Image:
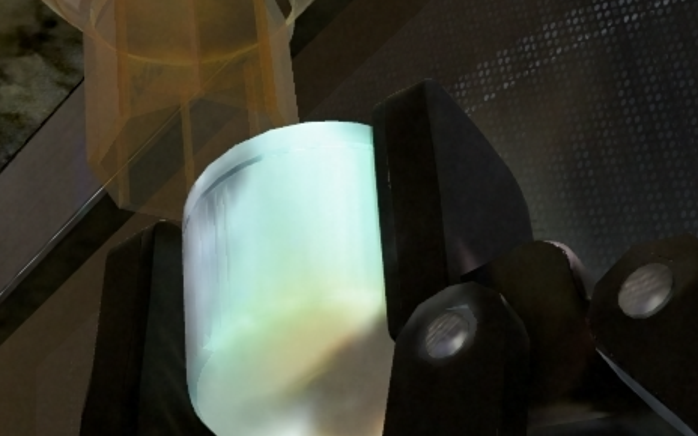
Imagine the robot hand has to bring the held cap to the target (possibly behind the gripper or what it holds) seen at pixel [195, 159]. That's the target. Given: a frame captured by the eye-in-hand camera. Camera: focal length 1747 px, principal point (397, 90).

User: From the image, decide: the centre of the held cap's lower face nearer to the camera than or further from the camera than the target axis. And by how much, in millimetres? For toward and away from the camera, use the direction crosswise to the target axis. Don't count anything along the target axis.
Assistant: 2.6 mm nearer

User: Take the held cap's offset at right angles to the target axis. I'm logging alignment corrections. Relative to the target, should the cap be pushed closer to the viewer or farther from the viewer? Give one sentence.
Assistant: It should be pushed farther from the viewer.

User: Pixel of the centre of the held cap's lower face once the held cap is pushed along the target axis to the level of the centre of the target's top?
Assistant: (306, 133)

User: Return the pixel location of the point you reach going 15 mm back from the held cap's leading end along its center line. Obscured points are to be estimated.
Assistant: (331, 319)

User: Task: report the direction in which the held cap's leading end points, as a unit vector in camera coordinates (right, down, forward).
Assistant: [-0.13, -0.69, 0.71]

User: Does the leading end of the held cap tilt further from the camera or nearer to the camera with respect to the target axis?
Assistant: Further

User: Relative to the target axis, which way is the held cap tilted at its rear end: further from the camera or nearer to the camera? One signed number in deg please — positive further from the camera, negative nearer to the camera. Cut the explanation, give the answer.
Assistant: -5

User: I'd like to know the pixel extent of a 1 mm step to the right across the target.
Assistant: 8.5

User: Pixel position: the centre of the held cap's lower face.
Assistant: (317, 214)

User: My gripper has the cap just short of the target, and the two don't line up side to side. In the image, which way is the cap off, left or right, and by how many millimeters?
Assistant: Right, 13.2 mm

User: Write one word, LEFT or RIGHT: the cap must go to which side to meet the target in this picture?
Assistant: LEFT
